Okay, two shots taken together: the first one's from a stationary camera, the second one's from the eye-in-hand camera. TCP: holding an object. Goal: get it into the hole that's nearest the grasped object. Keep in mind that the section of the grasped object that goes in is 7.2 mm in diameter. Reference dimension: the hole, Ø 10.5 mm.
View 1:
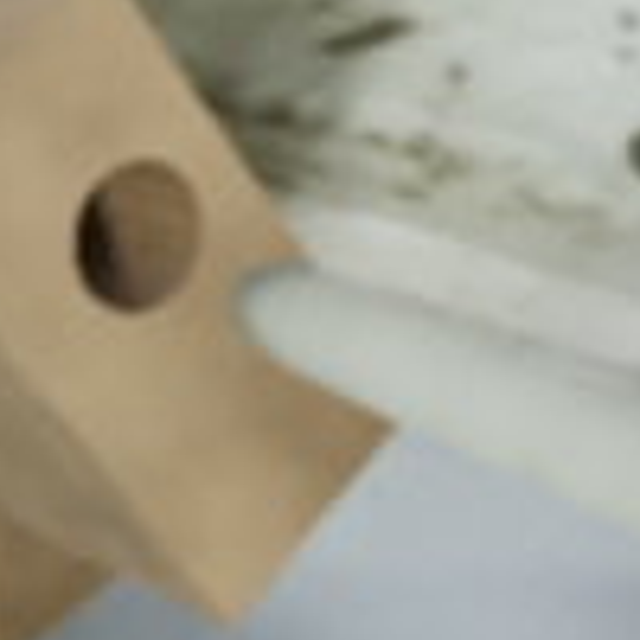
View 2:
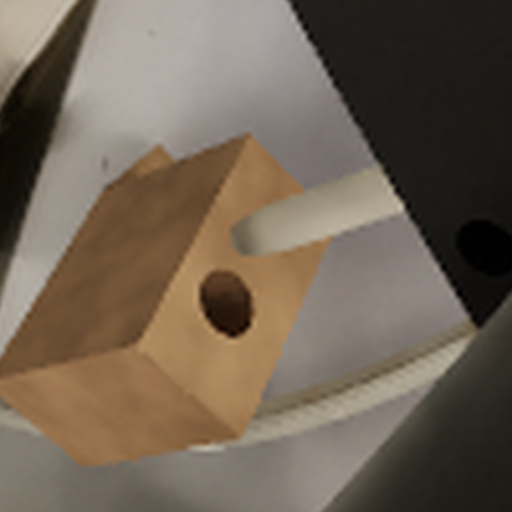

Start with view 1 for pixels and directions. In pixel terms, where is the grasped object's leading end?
(249, 294)

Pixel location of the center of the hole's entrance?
(139, 236)

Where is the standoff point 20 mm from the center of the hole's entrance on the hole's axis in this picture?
(327, 288)

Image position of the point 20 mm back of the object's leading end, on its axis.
(441, 378)

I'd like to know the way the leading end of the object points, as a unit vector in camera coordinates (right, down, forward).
[-0.61, -0.19, 0.77]

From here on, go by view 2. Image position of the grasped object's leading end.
(236, 241)

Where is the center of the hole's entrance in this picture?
(227, 303)

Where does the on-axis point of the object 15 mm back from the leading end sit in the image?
(313, 215)

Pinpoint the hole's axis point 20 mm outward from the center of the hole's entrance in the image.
(325, 273)

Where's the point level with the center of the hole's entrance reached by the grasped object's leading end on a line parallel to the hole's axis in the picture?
(232, 242)

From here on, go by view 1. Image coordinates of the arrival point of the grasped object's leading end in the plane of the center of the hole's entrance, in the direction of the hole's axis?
(241, 291)

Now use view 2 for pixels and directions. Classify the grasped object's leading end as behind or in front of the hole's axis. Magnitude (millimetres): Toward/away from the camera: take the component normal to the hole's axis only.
5 mm behind

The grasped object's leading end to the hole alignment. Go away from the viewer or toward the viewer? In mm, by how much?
5 mm toward

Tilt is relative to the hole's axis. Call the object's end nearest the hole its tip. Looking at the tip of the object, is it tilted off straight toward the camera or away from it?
Toward

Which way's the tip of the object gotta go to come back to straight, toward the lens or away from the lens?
Away

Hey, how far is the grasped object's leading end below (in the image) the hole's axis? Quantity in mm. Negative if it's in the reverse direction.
-8

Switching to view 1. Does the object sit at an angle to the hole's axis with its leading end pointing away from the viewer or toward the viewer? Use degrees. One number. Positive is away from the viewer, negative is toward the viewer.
-2

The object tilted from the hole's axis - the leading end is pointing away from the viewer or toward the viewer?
toward
